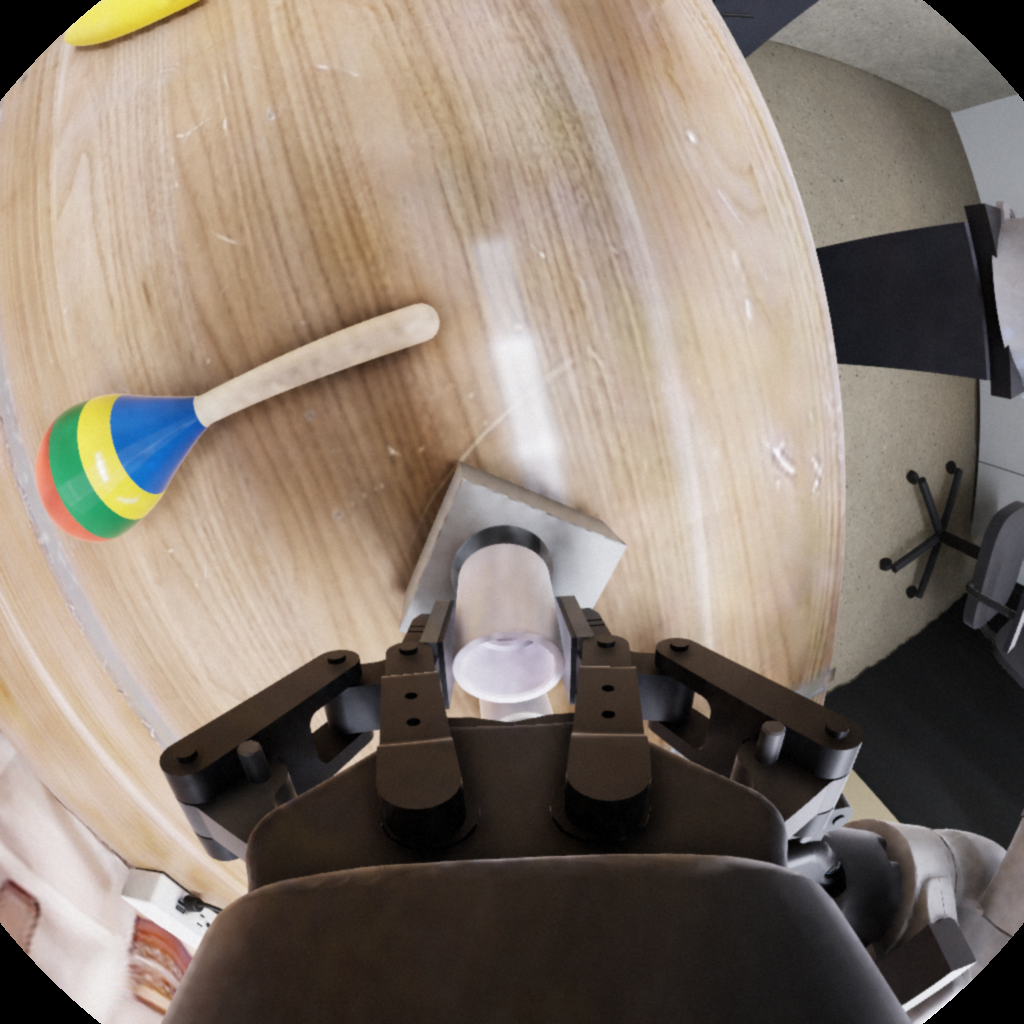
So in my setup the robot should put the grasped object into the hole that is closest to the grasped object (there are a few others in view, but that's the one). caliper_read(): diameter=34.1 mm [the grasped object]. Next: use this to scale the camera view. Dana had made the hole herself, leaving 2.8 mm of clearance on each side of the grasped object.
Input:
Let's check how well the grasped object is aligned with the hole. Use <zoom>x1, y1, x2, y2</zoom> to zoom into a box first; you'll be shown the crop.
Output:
<zoom>400, 490, 660, 750</zoom>
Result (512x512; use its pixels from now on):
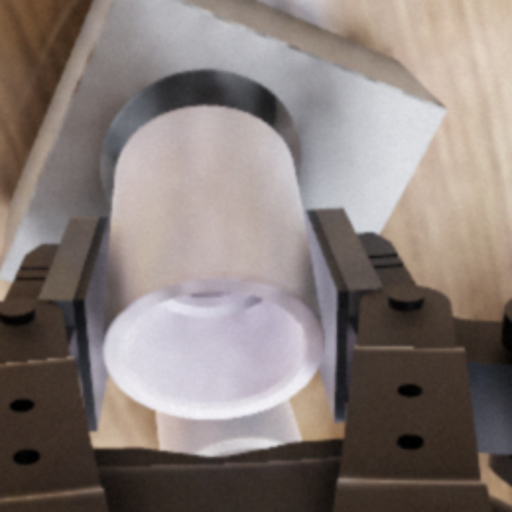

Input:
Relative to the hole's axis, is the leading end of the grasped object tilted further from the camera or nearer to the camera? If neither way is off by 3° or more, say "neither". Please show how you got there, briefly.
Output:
If it were straight, the grasped object would be seen about 27° from end-on
It's seen about 39° from end-on
Its back end leans 39 - 27 = 12° further from the camera, so its leading end points nearer to the camera
Final answer: Nearer
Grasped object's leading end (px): [204, 178]
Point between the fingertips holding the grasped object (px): [209, 277]
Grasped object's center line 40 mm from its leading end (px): [213, 337]
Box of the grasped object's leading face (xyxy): [115, 104, 293, 244]
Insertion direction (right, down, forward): [-0.14, -0.30, 0.95]
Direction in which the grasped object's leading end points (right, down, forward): [-0.05, -0.50, 0.87]
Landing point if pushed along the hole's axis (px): [201, 166]
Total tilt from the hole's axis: 13°
